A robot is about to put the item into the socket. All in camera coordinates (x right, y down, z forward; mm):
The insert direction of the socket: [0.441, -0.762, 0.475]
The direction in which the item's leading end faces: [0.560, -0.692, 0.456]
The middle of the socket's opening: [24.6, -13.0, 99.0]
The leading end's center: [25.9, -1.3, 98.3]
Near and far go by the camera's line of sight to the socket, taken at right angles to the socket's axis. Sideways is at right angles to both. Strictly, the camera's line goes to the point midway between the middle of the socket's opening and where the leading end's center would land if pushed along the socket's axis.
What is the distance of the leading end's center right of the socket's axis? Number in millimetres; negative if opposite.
6.0
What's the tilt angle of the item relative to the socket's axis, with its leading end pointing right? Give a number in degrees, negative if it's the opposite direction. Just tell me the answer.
8
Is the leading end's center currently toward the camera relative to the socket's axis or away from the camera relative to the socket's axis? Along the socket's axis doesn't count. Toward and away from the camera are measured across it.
away
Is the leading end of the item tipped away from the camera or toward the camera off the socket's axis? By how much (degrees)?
1° away
